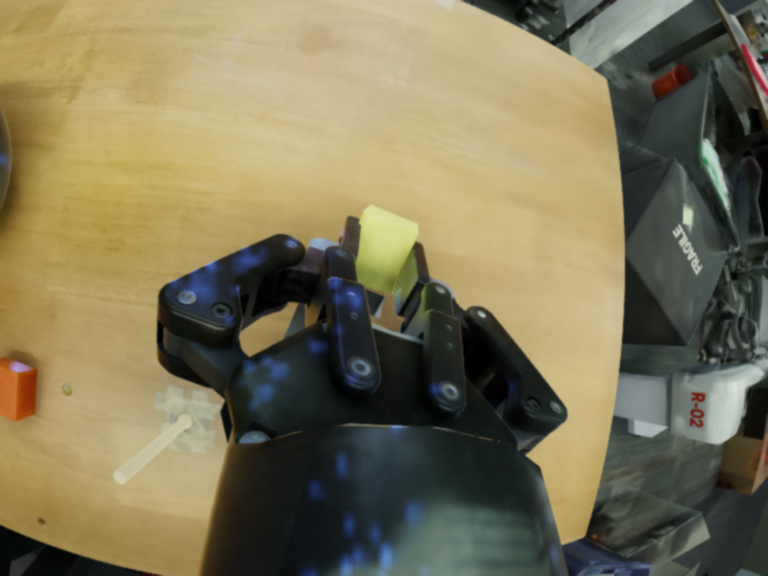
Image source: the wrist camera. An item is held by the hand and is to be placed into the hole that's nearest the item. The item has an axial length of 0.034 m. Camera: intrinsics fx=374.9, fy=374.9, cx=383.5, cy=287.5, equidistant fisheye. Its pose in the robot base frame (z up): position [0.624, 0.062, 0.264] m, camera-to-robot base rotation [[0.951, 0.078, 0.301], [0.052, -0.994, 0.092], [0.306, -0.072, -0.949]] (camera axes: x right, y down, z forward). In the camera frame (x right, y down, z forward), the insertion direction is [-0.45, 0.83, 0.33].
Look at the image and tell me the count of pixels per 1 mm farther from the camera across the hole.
0.7

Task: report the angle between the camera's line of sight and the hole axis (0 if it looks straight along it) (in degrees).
68 degrees

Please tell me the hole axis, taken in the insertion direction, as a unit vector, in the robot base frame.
[-0.26, -0.82, -0.51]

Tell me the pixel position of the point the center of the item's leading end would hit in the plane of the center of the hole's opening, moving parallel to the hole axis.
[358, 295]

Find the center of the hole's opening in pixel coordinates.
[356, 296]

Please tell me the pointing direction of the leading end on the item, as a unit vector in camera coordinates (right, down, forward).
[-0.39, 0.87, 0.32]

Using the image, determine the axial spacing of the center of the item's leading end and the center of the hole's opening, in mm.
11.0 mm

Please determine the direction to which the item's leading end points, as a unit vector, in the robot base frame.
[-0.21, -0.85, -0.48]

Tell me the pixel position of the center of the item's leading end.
[367, 277]

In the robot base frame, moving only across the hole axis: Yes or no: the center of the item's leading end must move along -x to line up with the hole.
yes

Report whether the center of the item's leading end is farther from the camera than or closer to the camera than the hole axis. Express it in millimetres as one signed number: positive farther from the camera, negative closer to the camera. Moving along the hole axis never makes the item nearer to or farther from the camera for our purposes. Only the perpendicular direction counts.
1.6

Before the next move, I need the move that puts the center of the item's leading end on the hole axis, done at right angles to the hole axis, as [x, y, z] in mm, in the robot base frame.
[-0.9, -0.5, 1.2]

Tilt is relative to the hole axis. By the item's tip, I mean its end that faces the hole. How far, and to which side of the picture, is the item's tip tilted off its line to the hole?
4° to the right
